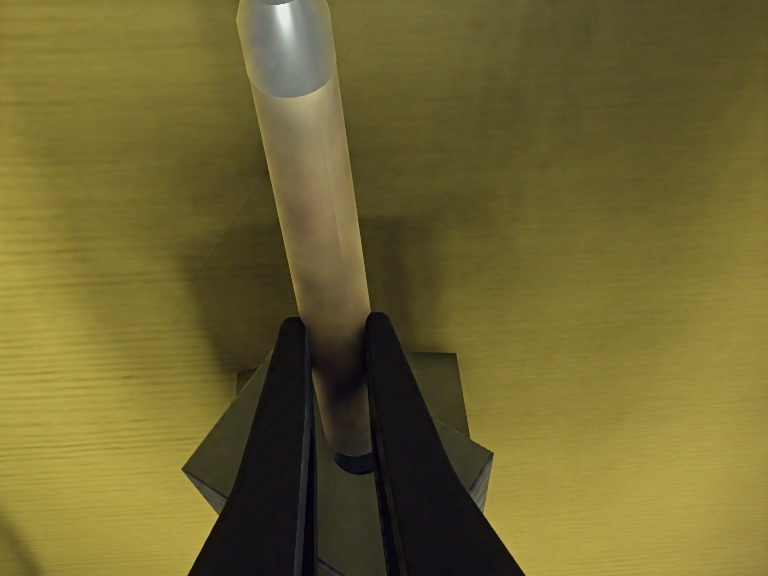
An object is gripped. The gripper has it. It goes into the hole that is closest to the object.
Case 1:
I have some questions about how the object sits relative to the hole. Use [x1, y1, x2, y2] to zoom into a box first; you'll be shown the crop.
[250, 330, 460, 540]
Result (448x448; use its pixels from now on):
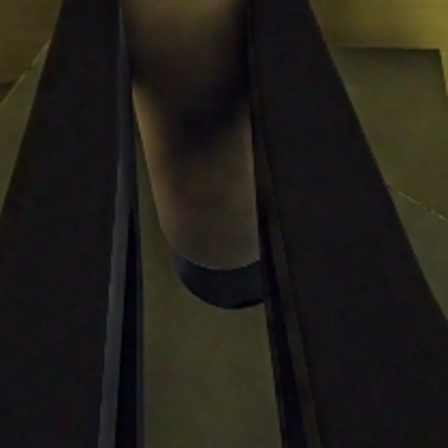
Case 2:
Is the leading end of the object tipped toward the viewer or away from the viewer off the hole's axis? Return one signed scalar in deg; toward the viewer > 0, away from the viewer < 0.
1
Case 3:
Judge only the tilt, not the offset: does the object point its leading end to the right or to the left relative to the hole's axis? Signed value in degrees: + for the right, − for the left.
-1
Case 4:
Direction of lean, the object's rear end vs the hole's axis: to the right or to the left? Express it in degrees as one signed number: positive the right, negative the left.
1
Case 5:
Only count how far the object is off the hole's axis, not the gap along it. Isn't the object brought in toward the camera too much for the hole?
Yes
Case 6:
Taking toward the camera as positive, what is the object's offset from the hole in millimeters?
2.5 mm
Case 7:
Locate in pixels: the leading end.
(225, 214)
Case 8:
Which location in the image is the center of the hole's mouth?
(235, 246)
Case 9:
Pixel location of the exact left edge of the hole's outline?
(173, 261)
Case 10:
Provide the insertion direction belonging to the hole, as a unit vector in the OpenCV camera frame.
[0.05, 0.49, 0.87]
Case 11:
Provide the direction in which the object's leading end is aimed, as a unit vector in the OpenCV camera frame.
[0.03, 0.51, 0.86]
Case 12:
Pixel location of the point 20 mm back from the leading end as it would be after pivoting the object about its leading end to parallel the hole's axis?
(206, 129)
